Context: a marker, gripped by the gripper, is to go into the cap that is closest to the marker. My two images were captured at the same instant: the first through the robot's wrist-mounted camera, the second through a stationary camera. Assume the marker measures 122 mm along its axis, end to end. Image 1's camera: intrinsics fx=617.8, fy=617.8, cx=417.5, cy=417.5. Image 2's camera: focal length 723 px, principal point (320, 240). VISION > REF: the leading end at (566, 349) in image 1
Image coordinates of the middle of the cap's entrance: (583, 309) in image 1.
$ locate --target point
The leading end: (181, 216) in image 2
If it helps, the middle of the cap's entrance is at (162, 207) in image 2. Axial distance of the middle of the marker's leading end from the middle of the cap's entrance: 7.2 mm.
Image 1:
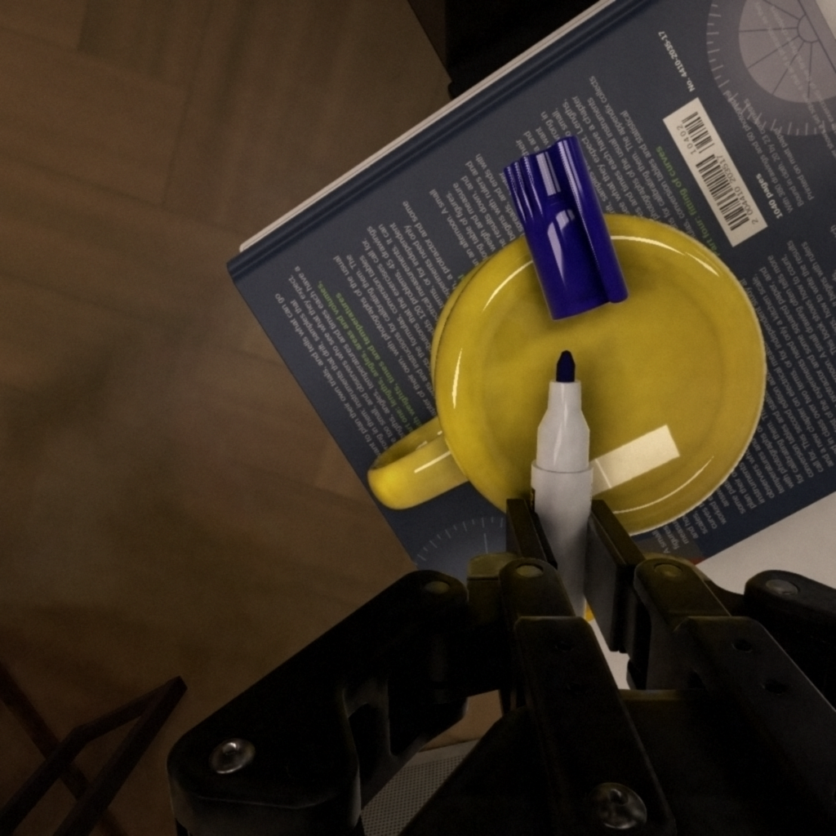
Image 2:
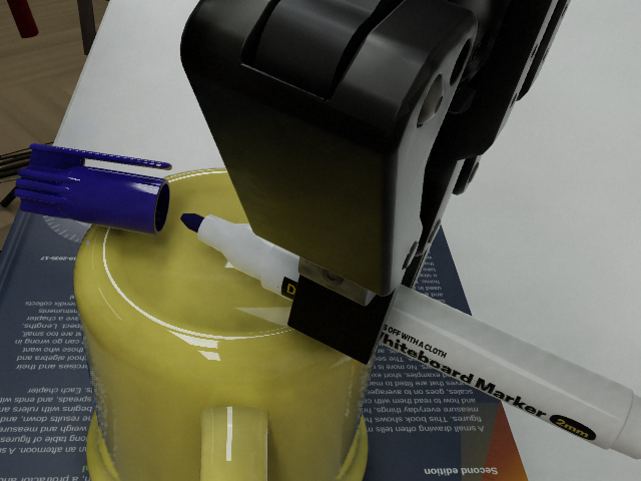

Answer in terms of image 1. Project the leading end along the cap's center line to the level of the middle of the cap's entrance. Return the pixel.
(556, 321)
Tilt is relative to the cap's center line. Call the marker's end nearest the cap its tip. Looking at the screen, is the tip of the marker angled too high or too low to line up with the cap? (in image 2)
Too high
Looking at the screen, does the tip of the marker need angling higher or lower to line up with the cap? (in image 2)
Lower
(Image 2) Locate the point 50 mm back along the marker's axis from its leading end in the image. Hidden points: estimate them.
(353, 296)
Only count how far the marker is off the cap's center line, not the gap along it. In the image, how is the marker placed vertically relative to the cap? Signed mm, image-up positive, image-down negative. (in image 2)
-1.4 mm
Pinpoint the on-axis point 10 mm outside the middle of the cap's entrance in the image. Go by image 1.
(596, 348)
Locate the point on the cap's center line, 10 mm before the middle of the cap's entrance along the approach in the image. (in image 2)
(198, 213)
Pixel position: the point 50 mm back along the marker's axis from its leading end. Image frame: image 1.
(558, 544)
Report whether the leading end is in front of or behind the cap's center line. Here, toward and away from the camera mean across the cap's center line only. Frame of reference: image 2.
In front
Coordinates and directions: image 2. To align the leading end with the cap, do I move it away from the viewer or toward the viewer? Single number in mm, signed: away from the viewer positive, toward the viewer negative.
8.4
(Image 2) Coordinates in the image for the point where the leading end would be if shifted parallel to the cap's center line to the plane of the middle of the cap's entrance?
(153, 211)
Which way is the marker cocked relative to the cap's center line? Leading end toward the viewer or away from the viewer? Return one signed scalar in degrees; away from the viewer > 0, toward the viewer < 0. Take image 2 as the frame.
14.4
